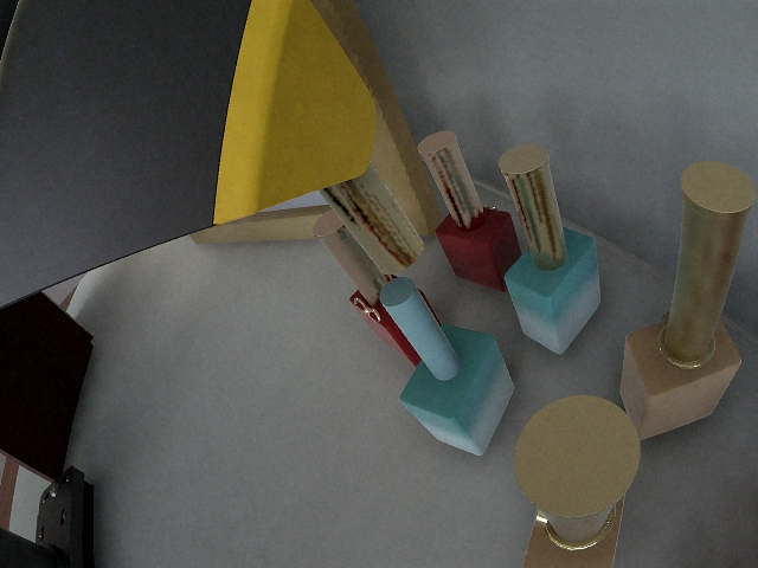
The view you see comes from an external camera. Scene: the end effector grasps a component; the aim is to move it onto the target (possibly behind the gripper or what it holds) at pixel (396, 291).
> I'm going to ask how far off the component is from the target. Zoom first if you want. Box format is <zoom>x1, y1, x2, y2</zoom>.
<zoom>320, 160, 540, 380</zoom>
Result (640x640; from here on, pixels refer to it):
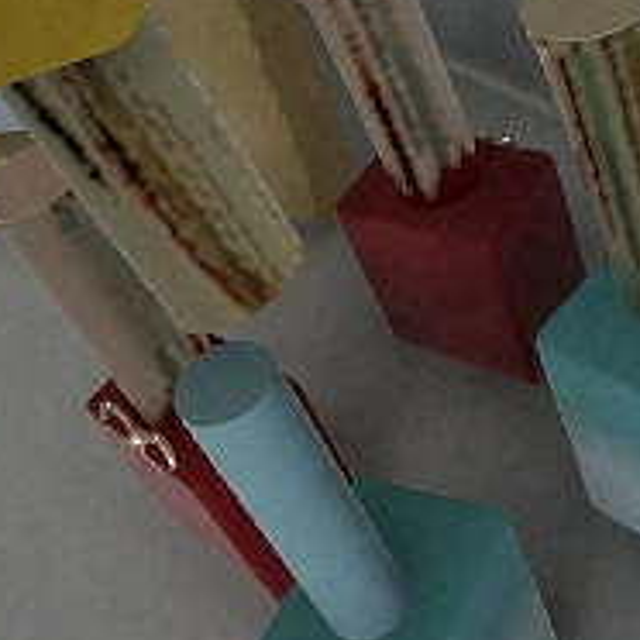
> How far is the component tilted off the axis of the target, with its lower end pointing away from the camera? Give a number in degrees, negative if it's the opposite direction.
-12
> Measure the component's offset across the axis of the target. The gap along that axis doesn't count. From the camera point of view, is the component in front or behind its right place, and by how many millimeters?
Behind, 3.9 mm
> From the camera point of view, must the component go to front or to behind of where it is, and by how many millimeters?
To front, 3.9 mm
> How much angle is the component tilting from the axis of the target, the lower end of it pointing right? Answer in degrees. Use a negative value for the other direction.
+4
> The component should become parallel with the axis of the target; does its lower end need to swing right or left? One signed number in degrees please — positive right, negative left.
-4
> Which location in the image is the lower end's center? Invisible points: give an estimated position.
(238,282)
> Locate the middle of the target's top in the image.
(223,382)
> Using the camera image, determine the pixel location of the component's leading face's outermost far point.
(221,256)
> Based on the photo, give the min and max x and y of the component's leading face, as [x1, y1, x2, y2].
[175, 233, 303, 334]
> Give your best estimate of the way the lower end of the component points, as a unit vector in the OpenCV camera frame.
[0.54, 0.71, 0.46]
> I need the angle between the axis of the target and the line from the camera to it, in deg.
49
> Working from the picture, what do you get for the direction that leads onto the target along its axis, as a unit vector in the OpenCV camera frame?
[0.44, 0.64, 0.63]
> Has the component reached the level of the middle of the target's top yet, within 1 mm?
no
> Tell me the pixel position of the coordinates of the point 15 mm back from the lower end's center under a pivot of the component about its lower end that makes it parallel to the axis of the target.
(157,147)
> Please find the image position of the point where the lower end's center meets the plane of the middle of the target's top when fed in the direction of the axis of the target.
(262,322)
